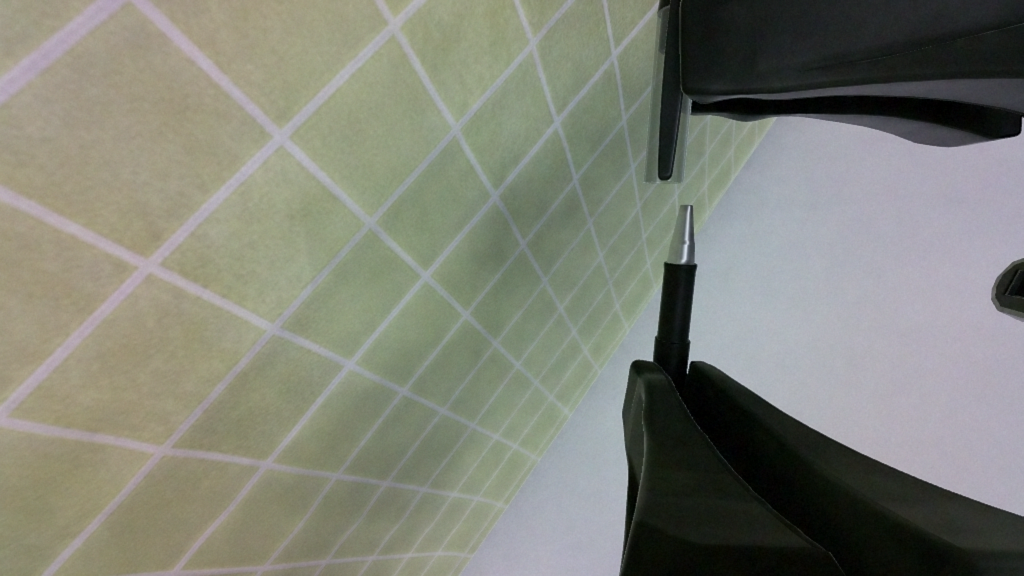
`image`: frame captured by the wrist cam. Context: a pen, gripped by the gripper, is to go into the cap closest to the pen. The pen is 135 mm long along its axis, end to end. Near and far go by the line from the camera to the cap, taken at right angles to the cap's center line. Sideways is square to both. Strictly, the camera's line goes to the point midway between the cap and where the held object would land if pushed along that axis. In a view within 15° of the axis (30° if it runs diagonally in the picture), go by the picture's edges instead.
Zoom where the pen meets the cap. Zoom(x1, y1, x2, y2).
zoom(620, 150, 780, 310)
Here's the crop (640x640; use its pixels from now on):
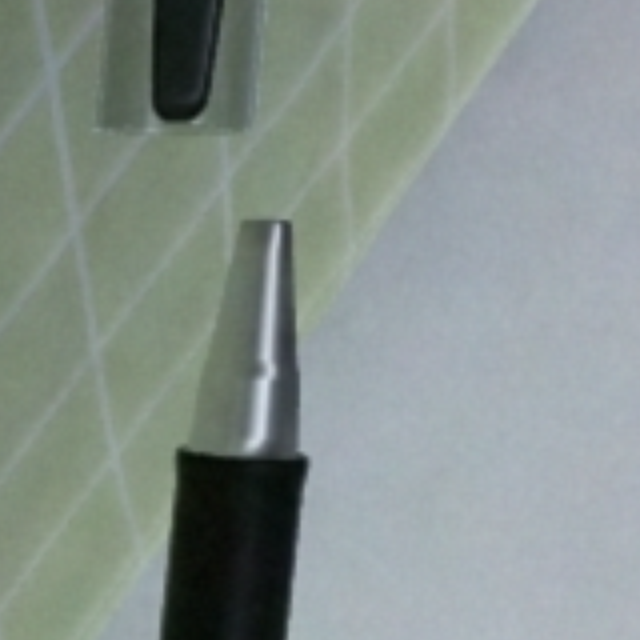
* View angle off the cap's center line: 87°
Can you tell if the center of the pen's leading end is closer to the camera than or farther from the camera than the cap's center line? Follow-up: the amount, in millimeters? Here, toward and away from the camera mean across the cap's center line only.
Unclear from this view: probably between 9.0 mm closer and 7.0 mm farther. I'd look again from closer, or from another side.
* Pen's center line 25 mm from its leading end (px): (227, 591)
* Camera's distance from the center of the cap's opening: 11.7 cm
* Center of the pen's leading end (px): (266, 219)
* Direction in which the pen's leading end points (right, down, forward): [0.03, -0.98, -0.18]
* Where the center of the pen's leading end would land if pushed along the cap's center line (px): (274, 136)
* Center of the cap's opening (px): (172, 131)
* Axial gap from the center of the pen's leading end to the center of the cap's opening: 5.3 mm
